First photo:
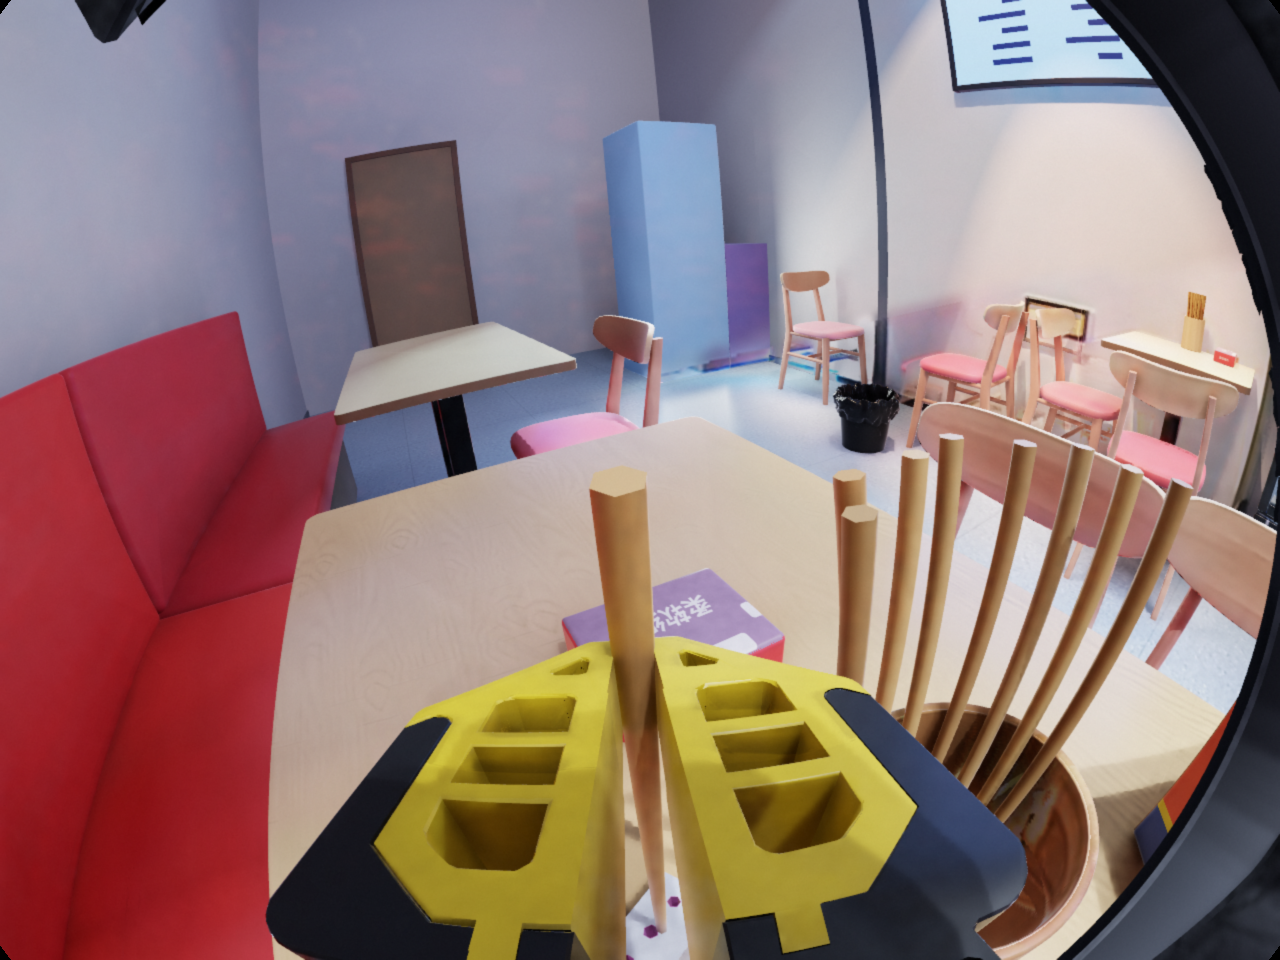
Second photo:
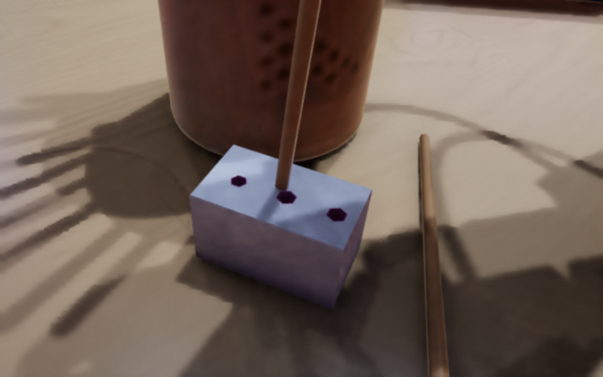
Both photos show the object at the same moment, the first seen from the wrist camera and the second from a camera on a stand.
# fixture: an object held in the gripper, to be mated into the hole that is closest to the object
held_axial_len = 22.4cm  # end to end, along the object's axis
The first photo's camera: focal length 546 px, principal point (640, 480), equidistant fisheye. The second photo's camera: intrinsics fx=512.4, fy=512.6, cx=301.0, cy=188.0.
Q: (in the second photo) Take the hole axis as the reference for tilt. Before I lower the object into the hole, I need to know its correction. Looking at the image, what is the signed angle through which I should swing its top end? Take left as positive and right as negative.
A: 4°
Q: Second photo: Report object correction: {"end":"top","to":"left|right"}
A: {"end":"top","to":"left"}
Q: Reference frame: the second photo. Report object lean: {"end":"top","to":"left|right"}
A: {"end":"top","to":"right"}
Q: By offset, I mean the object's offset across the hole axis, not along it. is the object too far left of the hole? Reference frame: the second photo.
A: yes
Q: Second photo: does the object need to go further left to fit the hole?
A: no
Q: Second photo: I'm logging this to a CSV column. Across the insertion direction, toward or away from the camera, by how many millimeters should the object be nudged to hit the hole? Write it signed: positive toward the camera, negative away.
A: 4.5
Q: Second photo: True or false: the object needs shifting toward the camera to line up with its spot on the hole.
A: True
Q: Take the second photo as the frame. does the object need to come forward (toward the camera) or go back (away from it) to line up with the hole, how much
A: forward, 4.5 mm
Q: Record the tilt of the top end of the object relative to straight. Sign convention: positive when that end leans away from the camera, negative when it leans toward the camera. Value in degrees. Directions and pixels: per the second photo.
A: 3°
